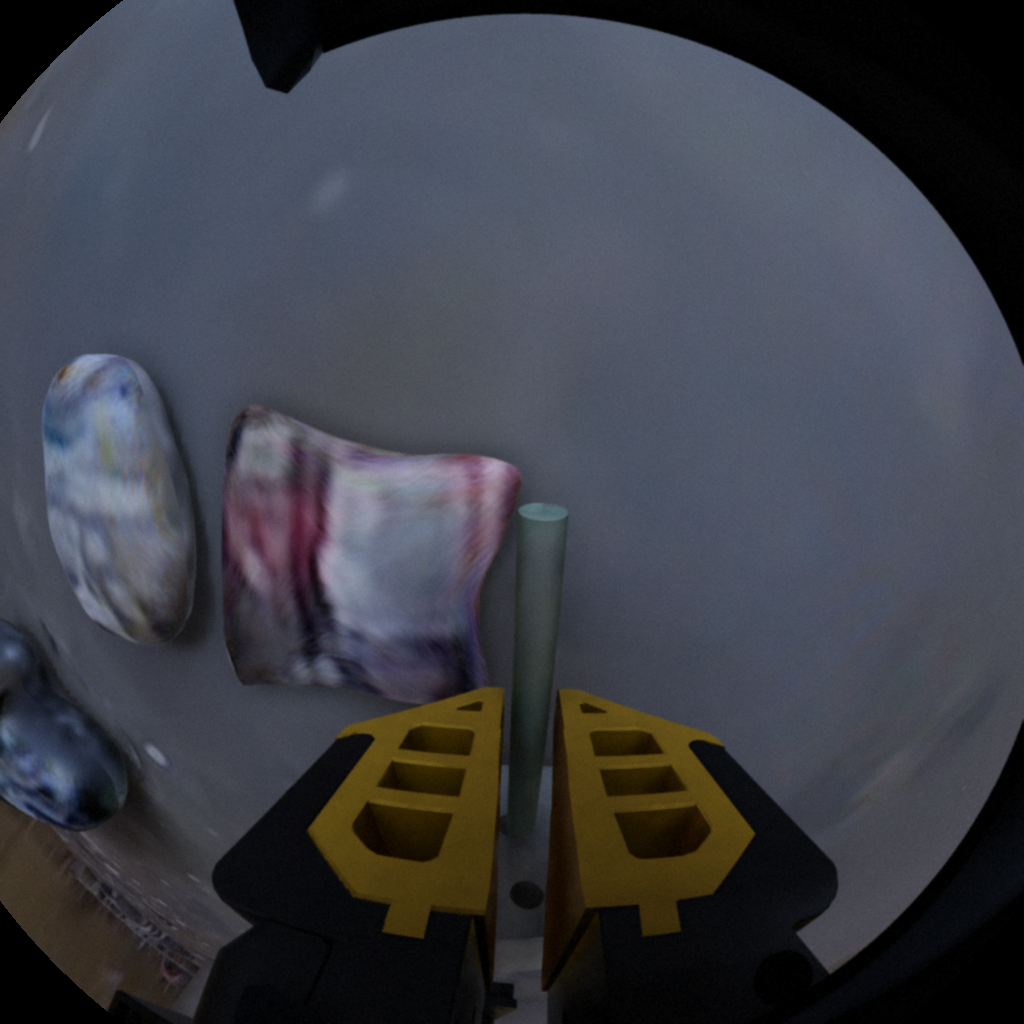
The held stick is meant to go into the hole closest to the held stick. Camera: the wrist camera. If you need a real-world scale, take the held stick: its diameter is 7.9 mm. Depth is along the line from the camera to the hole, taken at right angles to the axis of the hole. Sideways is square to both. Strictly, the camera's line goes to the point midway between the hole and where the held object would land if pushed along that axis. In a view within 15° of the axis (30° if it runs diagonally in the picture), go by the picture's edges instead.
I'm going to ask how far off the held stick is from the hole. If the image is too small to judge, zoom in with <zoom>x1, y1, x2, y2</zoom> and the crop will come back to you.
<zoom>450, 690, 610, 850</zoom>
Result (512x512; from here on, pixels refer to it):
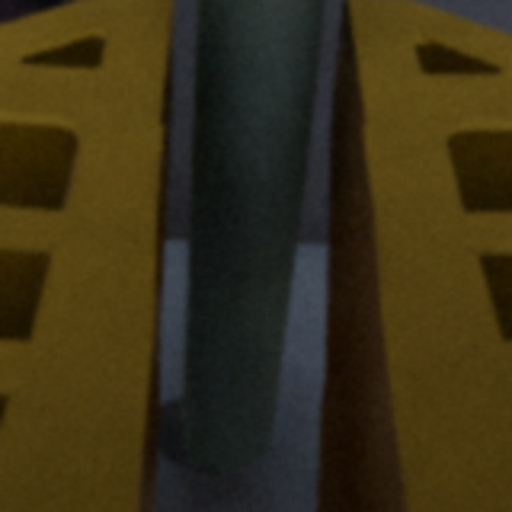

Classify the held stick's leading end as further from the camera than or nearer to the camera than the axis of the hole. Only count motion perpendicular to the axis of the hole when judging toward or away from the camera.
nearer

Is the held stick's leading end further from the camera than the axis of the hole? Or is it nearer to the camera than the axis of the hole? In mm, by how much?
6 mm nearer

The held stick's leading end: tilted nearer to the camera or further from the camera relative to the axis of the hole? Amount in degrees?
10° further

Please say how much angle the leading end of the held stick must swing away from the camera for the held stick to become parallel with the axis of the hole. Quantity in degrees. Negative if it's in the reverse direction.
-10

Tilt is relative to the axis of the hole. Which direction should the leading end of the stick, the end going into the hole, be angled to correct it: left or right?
left

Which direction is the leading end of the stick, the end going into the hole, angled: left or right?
right

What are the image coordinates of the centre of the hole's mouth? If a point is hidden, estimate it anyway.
(199, 434)

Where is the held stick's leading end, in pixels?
(226, 434)

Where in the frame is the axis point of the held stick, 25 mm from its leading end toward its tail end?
(239, 290)

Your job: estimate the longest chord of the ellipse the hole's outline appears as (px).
98

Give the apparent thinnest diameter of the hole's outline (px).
74

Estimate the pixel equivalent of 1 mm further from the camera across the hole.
7.8

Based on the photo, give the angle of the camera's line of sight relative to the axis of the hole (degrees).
36

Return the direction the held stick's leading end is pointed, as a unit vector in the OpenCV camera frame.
[-0.03, 0.93, 0.36]

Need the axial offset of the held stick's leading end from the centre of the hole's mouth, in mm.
10

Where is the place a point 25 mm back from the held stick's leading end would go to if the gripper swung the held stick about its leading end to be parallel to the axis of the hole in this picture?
(311, 273)

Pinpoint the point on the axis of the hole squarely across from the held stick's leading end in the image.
(225, 383)

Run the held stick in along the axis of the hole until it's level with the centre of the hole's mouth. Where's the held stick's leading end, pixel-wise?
(199, 483)
